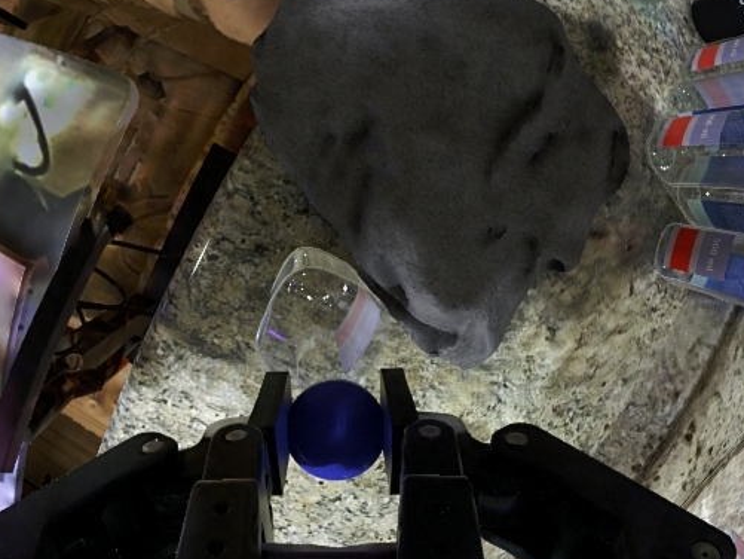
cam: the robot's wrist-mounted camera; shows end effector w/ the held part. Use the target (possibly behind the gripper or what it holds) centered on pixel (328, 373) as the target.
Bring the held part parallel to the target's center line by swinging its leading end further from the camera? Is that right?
no

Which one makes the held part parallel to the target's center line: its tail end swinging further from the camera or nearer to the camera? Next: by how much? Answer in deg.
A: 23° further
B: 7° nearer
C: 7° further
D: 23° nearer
A

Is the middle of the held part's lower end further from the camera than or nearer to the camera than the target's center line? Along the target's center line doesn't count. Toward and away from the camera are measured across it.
further

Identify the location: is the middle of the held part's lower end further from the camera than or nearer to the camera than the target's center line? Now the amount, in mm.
further, 6 mm
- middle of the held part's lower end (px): (335, 424)
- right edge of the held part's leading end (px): (381, 417)
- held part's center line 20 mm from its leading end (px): (335, 433)
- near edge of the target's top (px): (324, 342)
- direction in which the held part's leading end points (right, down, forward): [0.03, 0.14, 0.99]
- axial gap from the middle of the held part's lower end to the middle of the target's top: 30 mm
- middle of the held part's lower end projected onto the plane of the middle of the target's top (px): (330, 387)
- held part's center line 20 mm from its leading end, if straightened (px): (340, 457)
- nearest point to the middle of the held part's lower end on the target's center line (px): (334, 408)
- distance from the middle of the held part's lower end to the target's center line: 6 mm
